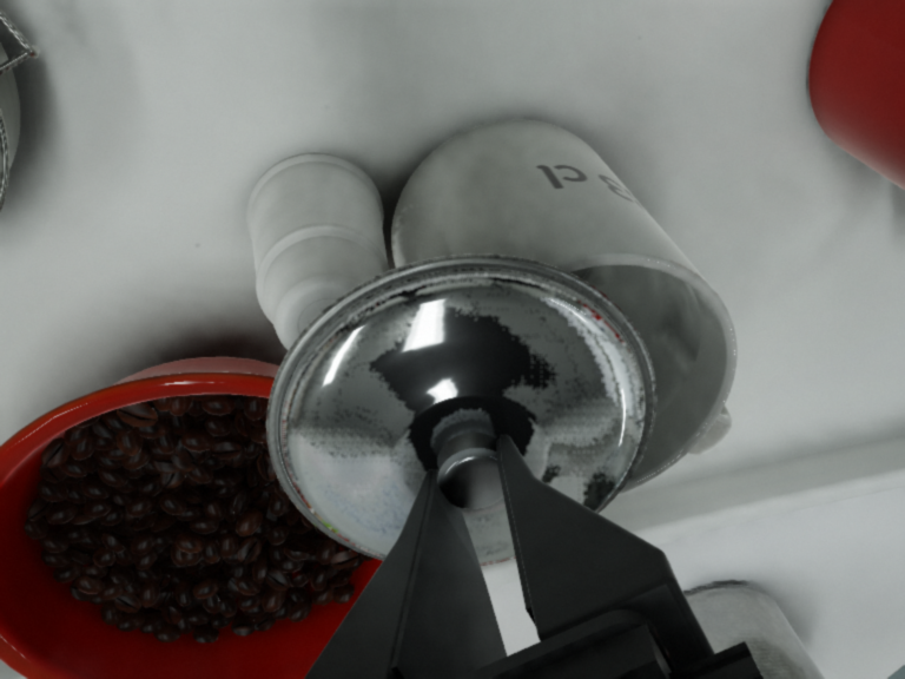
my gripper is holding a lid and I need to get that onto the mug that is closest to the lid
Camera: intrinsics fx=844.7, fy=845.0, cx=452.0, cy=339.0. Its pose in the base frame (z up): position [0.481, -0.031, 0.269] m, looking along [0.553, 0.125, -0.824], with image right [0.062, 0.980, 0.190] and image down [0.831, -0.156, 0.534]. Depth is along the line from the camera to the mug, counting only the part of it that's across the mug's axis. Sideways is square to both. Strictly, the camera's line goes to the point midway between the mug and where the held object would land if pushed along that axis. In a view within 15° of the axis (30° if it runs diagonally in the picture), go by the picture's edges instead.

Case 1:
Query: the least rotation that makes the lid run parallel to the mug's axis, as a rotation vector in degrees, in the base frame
[-5, 1, 0]

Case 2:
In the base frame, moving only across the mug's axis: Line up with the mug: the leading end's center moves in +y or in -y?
+y

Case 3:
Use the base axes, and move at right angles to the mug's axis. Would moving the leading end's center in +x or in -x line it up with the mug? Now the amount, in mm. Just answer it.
3.0 mm +x

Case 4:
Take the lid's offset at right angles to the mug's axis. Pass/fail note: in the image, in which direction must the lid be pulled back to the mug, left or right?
Right

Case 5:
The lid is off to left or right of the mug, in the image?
Left

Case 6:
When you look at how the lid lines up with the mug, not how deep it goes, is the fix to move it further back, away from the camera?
Yes

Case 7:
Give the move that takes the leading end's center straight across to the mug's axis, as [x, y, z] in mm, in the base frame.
[3.0, 35.3, 0.0]

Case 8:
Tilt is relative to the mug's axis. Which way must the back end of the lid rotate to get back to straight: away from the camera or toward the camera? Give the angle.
Away from the camera, 2°

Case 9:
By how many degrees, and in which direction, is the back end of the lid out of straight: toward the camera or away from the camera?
2°, toward the camera

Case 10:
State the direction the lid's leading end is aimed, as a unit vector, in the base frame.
[0.02, 0.08, -1.00]

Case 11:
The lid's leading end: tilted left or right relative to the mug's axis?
Right
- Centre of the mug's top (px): (592, 393)
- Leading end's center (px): (464, 426)
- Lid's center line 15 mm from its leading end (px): (472, 467)
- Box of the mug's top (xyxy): [442, 256, 740, 508]
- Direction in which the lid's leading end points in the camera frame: [-0.11, -0.53, 0.84]
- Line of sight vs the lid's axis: 39 degrees
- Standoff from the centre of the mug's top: 7.9 mm
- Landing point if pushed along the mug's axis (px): (458, 407)
